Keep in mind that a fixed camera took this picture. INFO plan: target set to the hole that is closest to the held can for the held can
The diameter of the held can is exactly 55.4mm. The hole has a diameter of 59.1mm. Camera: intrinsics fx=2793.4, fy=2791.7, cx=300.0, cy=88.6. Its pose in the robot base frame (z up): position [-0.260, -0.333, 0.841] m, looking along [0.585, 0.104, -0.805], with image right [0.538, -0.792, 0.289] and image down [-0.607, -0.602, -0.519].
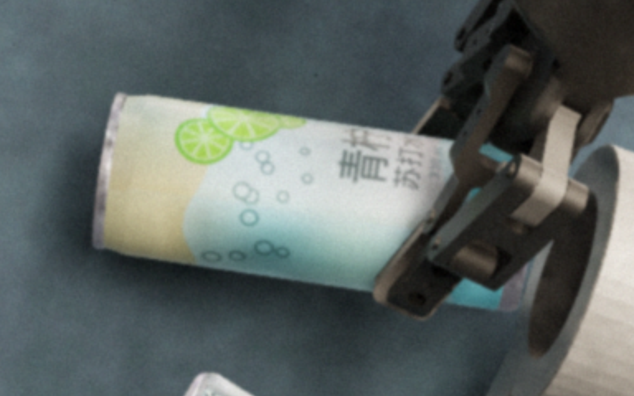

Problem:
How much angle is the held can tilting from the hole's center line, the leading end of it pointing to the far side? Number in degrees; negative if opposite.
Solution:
-8
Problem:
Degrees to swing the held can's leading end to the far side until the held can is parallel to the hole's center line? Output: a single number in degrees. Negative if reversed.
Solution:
8
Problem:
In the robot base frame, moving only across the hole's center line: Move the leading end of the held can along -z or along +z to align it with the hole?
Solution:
+z
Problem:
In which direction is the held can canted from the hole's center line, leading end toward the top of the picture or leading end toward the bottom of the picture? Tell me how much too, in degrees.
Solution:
11° up
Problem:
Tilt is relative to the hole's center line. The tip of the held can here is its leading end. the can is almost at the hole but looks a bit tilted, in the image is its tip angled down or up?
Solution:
its tip is angled up.
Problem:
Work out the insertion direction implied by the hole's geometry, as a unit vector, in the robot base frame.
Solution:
[0.38, -0.93, 0.00]
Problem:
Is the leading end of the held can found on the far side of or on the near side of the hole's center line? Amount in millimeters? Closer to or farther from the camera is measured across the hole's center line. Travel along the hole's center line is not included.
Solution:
Hard to tell from this view: probably between 28 mm to the far side and 39 mm to the far side. A closer look or another angle would help.
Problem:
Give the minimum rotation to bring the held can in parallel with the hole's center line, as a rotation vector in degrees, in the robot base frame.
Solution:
[12, 5, -4]
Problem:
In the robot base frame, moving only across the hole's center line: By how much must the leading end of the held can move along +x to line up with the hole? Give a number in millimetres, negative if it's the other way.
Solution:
-23
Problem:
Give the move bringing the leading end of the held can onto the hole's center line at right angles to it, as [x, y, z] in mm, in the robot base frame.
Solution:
[-23.0, -9.4, 19.8]
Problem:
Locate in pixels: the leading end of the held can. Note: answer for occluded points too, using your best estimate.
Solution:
[526, 232]
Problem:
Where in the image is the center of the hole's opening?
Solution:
[562, 274]
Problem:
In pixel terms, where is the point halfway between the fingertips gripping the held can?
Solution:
[410, 235]
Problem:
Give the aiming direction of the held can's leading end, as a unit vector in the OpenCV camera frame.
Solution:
[0.99, 0.15, -0.02]
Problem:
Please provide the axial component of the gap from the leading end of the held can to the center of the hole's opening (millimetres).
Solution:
9
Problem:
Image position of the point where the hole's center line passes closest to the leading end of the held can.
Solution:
[536, 265]
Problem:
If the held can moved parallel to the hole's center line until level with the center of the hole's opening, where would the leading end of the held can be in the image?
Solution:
[551, 241]
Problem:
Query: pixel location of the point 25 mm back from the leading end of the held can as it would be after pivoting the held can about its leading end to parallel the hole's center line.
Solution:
[459, 209]
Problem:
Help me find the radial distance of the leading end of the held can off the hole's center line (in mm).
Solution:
32
